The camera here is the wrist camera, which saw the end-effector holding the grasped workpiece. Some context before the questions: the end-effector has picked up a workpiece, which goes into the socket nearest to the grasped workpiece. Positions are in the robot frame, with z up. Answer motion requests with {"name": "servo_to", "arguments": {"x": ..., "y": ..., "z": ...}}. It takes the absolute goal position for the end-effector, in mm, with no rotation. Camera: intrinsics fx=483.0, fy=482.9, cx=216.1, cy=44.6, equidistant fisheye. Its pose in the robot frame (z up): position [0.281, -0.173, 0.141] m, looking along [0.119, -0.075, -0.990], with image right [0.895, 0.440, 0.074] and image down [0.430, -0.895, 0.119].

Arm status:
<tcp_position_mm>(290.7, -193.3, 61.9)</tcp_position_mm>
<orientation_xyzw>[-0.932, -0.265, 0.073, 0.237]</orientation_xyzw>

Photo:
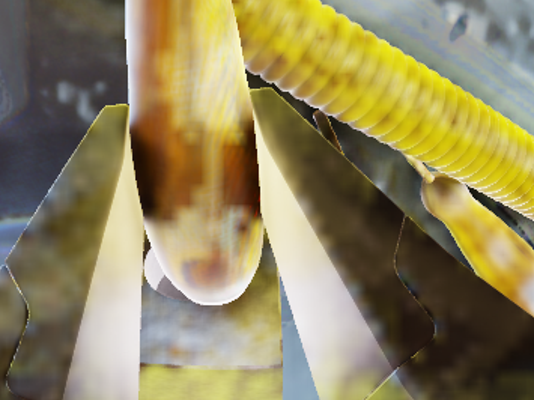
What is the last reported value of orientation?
[-0.932, -0.265, 0.073, 0.237]
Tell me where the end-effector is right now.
(290.7, -193.3, 61.9)
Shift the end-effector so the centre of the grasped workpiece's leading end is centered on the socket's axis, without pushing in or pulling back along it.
{"name": "servo_to", "arguments": {"x": 286.0, "y": -193.0, "z": 53.7}}
